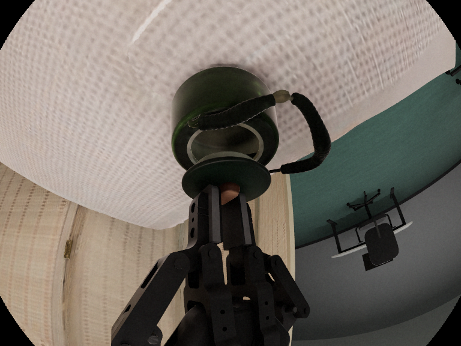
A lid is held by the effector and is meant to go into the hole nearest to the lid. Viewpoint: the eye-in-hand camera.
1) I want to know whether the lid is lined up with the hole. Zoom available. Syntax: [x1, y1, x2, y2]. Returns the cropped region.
[160, 100, 280, 220]
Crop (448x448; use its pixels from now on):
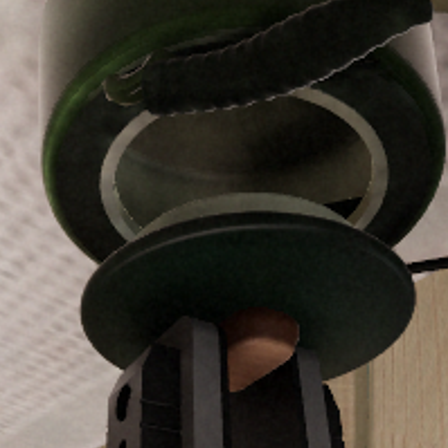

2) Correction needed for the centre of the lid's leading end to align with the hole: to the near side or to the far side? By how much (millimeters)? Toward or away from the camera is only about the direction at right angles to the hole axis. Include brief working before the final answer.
Leading end at [245, 269], hole at [245, 194]
Gap along the axis ≈ 16.9 mm
Pushed straight in, it lands at [241, 203]
Its miss has a component of 9.2 px to the far side
Scale that way ≈ 3.21 px/mm
Offset = 9.2 / 3.21 = 2.9 mm
=> 2.9 mm to the near side
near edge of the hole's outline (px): [239, 92]
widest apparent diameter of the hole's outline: 261 px
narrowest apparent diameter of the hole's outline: 177 px
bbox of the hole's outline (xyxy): [114, 94, 375, 271]
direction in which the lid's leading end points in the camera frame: [-0.06, -0.83, 0.56]
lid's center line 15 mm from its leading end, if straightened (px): [250, 336]
